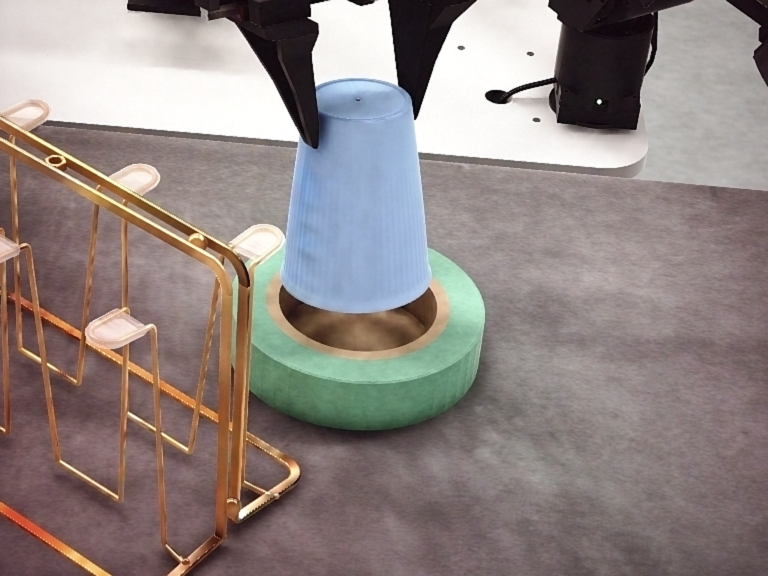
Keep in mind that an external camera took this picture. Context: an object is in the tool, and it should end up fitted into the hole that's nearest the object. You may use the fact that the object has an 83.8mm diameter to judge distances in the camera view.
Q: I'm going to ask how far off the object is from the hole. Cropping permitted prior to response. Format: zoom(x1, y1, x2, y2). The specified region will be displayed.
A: zoom(190, 50, 570, 430)
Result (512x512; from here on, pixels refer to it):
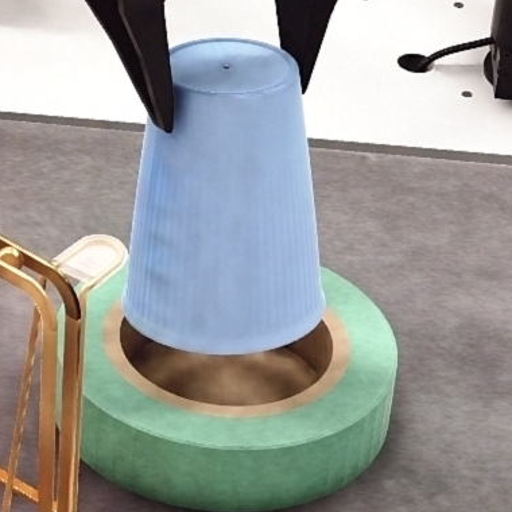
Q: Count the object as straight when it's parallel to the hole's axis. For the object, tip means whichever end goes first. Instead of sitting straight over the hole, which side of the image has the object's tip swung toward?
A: Right
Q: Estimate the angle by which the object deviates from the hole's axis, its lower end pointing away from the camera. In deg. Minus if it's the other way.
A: -6
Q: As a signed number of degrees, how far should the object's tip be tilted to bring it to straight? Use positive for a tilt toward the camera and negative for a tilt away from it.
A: -6°
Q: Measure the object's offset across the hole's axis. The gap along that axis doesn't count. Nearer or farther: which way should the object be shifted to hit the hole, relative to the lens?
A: Nearer
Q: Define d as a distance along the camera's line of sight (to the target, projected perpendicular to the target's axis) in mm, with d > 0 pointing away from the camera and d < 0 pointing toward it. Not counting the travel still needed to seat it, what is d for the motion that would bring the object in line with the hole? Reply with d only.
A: -3.0
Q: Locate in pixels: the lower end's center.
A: (223, 303)
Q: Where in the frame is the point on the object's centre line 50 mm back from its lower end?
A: (224, 195)
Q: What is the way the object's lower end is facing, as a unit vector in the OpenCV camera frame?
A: [-0.02, 0.87, 0.50]
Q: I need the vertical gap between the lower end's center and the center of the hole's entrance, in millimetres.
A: 15.9 mm
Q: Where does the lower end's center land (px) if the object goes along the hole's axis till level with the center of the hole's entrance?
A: (220, 334)
